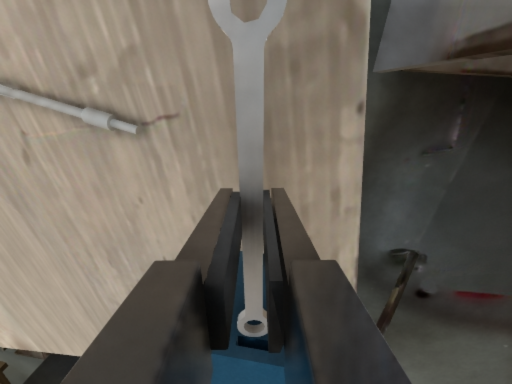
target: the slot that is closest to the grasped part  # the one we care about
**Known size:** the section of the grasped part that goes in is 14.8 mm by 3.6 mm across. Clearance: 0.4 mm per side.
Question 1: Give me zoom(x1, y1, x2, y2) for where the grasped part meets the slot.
zoom(190, 210, 330, 350)
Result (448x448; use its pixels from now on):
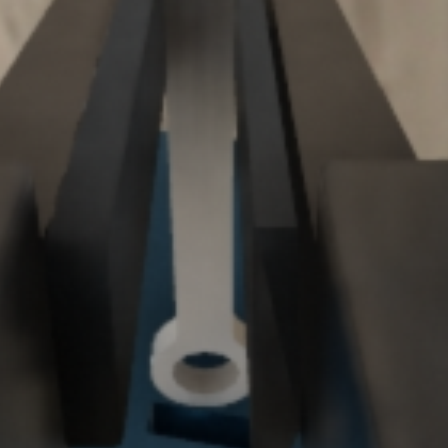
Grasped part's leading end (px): (206, 393)
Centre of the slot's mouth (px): (202, 426)
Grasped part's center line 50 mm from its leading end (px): (198, 116)
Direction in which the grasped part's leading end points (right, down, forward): [0.01, 0.90, 0.44]
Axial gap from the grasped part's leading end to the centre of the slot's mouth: 2.8 mm
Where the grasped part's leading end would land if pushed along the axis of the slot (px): (206, 406)
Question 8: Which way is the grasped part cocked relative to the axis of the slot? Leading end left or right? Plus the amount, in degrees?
Right, 1°
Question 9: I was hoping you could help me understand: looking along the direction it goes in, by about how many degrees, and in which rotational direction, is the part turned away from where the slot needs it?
9° counterclockwise
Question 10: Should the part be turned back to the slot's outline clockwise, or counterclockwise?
clockwise
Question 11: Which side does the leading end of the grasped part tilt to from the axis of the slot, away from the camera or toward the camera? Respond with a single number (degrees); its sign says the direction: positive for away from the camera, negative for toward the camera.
1
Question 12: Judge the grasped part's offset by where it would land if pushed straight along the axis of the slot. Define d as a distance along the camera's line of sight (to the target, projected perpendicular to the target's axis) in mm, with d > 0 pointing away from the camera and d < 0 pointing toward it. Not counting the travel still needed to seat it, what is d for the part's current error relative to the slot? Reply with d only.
2.8
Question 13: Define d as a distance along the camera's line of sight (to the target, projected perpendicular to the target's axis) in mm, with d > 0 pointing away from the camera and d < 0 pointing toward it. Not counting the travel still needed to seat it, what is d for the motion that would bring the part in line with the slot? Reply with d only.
-2.8
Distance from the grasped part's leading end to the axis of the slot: 2.8 mm
